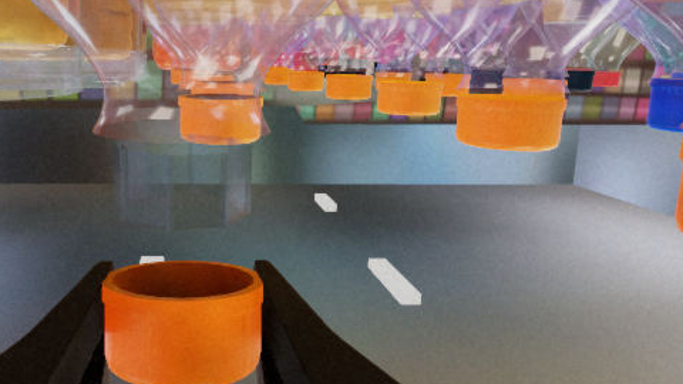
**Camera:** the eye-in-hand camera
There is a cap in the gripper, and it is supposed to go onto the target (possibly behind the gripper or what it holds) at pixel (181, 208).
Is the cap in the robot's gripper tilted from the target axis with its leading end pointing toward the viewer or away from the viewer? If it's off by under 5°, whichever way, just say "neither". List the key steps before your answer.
Leading end at (183, 277)
10 mm back along its center line: (183, 328)
If it were straight, that would be at (183, 325)
The difference has a component of 4.4 px toward the viewer
At about 2.57 px/mm, that's 4.4 / 2.57 = 1.7 mm
Its back end leans asin(1.7 / 10) = 10° that way, so its leading end points away from the viewer
Final answer: Away
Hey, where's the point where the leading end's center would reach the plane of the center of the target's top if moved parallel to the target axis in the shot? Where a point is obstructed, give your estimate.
(183, 208)
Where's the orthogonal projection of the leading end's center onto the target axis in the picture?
(181, 277)
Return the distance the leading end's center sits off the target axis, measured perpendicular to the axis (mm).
0.4 mm
